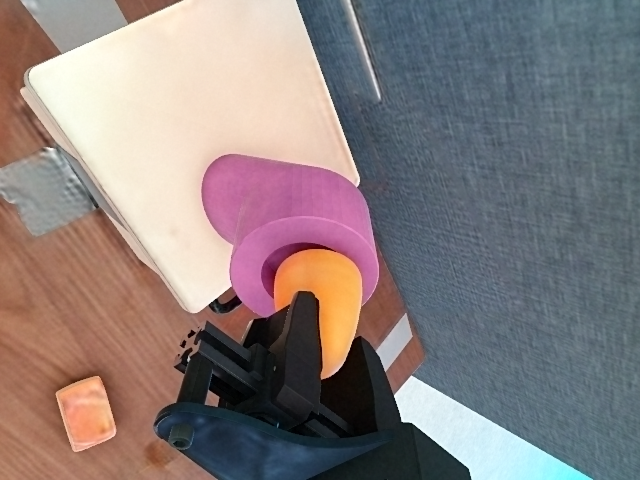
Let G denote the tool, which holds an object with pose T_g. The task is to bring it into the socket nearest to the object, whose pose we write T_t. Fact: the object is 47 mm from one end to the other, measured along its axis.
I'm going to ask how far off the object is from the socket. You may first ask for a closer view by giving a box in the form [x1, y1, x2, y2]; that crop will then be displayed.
[220, 190, 410, 380]
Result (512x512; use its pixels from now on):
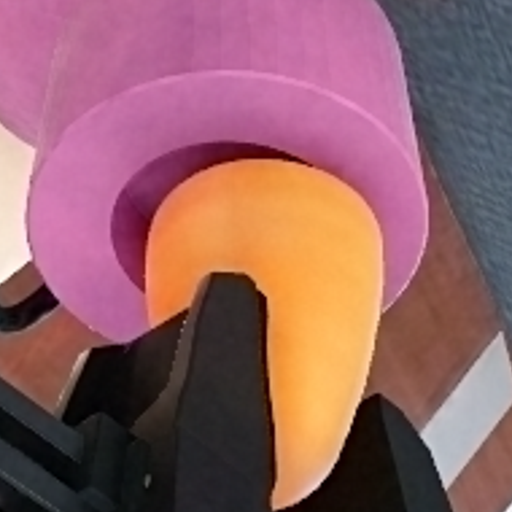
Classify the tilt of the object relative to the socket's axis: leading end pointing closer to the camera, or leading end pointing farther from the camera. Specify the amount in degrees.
3° farther
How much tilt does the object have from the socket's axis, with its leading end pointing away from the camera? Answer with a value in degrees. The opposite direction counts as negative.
3
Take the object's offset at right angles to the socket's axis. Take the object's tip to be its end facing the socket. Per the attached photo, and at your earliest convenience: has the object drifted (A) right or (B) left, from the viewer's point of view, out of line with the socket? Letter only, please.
A
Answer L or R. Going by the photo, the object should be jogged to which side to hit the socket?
L
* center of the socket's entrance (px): (227, 235)
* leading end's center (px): (263, 250)
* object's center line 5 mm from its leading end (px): (263, 272)
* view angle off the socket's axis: 43°
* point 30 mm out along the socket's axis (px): (227, 386)
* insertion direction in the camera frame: [-0.02, -0.63, 0.78]
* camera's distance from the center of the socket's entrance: 19.8 cm
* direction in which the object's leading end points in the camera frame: [0.00, -0.58, 0.81]
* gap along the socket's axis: 3.5 mm
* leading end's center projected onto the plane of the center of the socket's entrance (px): (262, 234)
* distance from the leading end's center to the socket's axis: 5.4 mm
